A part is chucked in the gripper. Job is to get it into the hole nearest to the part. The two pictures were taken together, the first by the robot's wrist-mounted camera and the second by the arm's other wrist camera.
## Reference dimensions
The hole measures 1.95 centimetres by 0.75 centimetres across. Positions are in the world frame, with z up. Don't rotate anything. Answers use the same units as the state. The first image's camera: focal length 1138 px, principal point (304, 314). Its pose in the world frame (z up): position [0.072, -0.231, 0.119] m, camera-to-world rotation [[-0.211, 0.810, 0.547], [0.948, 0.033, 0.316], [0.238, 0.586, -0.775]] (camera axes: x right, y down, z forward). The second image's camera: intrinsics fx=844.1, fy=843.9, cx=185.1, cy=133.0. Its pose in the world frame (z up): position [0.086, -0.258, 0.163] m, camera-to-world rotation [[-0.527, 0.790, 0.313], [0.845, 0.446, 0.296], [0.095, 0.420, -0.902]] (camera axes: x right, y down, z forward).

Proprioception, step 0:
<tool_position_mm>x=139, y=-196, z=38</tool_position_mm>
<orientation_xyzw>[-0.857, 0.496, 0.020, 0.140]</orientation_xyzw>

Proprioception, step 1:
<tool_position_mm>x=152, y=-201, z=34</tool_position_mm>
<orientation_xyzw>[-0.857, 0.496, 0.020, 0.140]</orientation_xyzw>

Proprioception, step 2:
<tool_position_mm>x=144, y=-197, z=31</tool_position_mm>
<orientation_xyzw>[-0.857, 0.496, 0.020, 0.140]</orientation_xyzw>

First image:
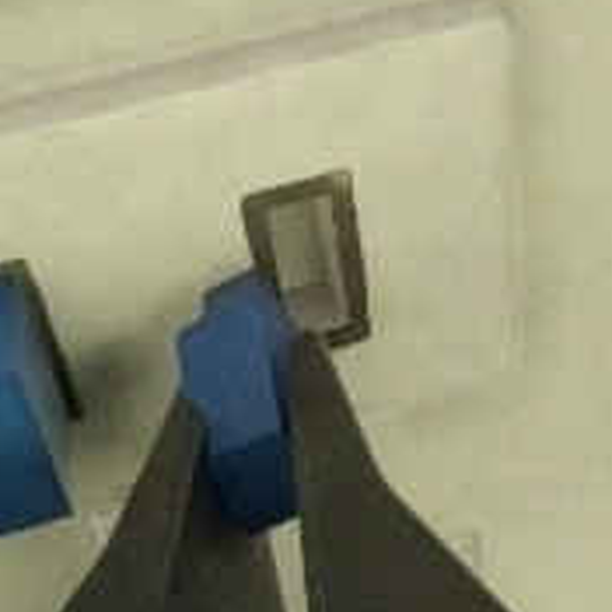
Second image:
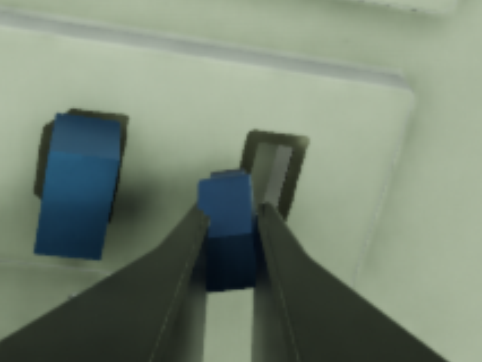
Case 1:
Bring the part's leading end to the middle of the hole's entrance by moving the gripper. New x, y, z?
x=138, y=-193, z=26
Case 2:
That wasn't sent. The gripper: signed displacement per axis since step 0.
x=5, y=-1, z=-7
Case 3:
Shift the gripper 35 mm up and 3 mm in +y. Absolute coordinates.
x=144, y=-194, z=66
